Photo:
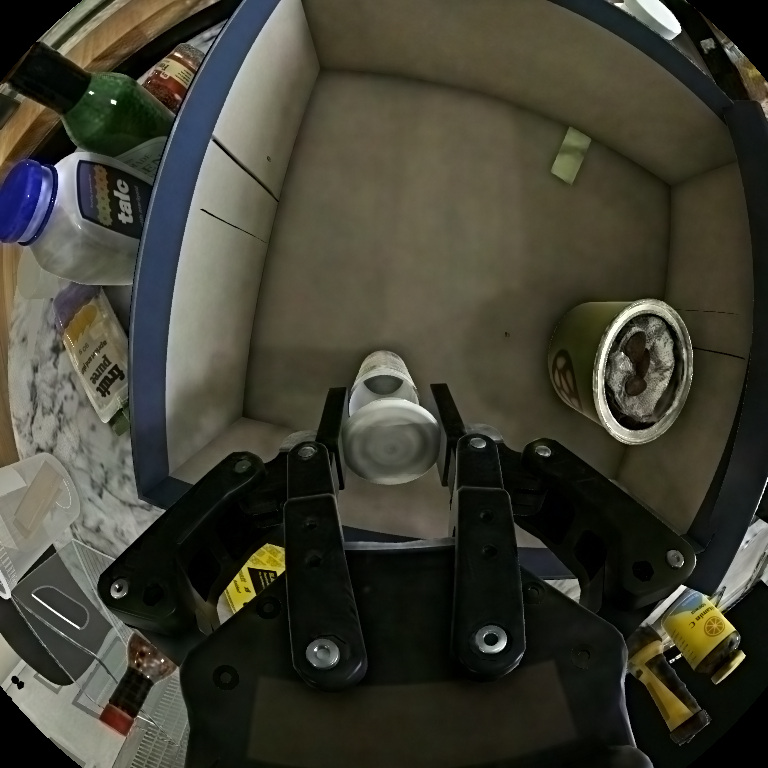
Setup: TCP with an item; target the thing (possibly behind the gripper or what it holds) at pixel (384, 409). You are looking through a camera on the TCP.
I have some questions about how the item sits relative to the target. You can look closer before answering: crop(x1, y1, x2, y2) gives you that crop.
crop(340, 350, 480, 490)
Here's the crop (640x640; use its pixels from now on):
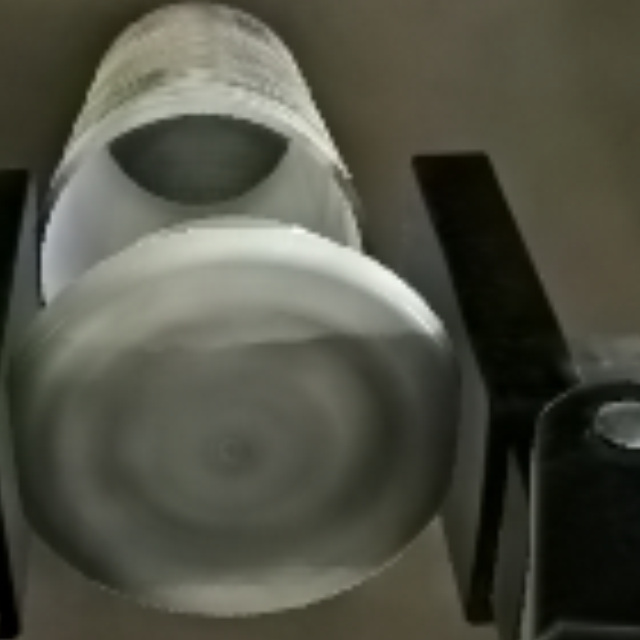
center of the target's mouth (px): [202, 272]
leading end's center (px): [228, 366]
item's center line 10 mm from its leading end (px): [234, 444]
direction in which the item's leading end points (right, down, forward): [-0.03, -0.46, 0.89]
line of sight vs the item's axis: 35 degrees
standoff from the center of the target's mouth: 12 mm
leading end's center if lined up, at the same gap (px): [203, 315]
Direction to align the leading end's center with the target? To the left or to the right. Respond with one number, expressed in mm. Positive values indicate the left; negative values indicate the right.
2
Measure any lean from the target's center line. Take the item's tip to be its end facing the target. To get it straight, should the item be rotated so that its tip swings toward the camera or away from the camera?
Away from the camera
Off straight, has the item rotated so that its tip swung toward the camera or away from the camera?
Toward the camera
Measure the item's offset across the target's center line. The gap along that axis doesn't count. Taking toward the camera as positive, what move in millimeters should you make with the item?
4 mm
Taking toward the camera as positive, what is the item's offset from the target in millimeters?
-4 mm
